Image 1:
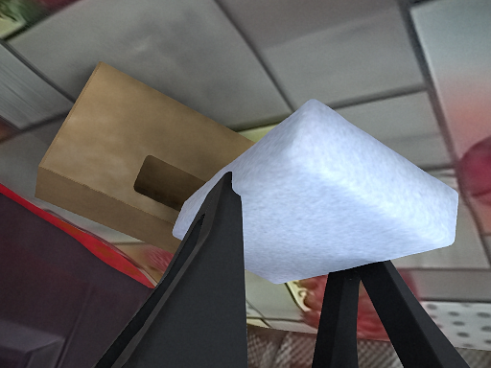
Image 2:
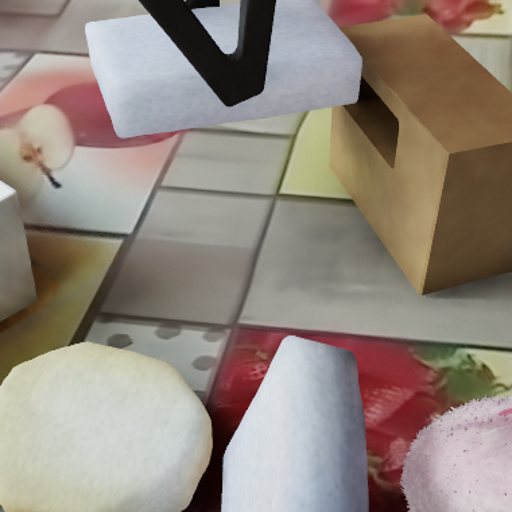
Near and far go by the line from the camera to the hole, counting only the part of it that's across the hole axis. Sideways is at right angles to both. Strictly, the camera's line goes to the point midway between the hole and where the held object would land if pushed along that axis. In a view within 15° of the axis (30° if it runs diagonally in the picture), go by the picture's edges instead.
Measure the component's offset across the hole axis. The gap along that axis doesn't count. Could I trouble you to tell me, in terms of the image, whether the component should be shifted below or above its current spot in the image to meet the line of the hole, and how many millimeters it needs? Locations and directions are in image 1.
Above, 20.3 mm
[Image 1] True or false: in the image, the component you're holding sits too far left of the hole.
False
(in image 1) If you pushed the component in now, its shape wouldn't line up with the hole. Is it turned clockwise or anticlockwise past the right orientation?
It's turned clockwise past it.
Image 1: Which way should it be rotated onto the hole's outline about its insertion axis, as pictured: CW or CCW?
CCW
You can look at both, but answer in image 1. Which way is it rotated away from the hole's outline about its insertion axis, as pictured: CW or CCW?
CW
